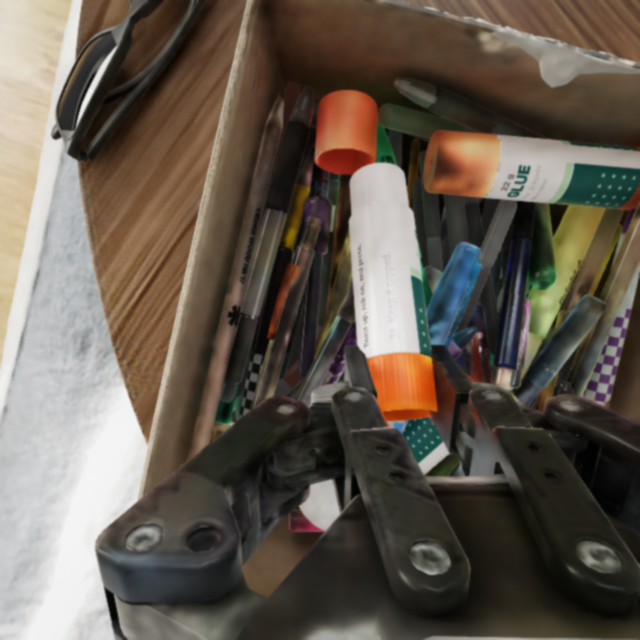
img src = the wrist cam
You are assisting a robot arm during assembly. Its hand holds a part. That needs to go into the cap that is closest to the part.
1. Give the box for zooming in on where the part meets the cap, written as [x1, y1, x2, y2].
[220, 100, 530, 410]
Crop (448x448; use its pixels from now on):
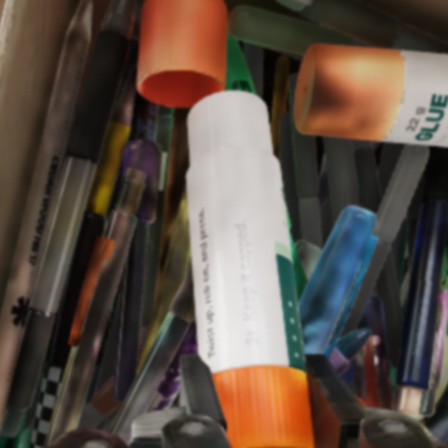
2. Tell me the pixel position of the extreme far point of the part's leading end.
[225, 142]
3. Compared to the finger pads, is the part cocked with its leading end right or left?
left
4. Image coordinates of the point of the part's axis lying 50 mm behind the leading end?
[242, 272]
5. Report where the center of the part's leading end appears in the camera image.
[227, 117]
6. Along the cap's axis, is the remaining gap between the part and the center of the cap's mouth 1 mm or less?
no
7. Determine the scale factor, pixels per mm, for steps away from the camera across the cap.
1.5
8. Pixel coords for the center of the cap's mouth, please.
[180, 89]
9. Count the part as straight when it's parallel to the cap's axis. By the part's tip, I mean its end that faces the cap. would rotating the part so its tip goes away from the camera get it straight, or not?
no
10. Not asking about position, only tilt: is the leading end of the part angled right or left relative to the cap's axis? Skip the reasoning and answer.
left
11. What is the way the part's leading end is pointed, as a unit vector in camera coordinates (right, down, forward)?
[-0.04, -0.93, 0.36]
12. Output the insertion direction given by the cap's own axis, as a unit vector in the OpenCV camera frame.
[0.05, -0.99, 0.10]
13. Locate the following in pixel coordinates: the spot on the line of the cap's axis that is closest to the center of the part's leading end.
[179, 117]
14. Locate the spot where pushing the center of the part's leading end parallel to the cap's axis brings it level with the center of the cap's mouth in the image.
[228, 89]
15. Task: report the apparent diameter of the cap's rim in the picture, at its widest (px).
81 px
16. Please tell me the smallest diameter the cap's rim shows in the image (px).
36 px
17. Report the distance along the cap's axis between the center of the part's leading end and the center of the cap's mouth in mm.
9 mm
